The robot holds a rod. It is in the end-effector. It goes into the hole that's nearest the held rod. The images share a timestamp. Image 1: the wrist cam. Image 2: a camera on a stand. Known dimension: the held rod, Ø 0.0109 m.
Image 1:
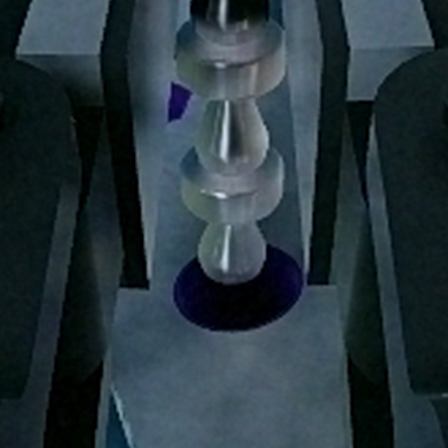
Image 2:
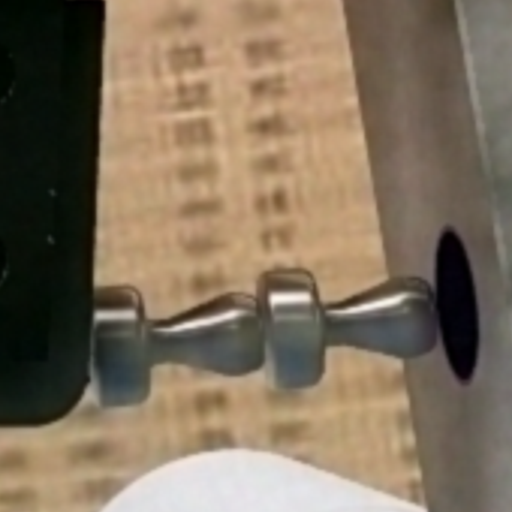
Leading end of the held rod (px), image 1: (232, 268)
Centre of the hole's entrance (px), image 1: (237, 285)
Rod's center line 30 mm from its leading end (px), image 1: (230, 45)
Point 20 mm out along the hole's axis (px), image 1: (216, 150)
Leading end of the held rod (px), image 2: (433, 314)
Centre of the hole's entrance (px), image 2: (456, 305)
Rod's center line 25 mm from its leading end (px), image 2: (161, 341)
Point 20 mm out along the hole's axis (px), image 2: (243, 329)
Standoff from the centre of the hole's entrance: 2.3 mm
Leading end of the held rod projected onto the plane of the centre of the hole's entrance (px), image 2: (457, 311)
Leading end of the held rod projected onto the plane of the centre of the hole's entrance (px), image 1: (234, 282)
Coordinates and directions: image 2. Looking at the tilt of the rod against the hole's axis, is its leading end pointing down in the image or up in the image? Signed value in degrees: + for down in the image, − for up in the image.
0.8
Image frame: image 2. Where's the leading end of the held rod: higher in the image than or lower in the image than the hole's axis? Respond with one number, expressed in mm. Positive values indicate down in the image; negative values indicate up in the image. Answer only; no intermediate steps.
0.6
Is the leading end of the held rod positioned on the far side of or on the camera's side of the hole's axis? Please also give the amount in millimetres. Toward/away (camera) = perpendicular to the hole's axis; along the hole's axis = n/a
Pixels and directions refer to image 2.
Camera's side, 0.3 mm
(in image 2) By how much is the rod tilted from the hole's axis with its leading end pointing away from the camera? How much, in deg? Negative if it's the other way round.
-6.3
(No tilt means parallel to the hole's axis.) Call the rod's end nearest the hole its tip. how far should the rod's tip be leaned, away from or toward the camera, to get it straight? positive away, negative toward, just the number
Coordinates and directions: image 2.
+6.3°
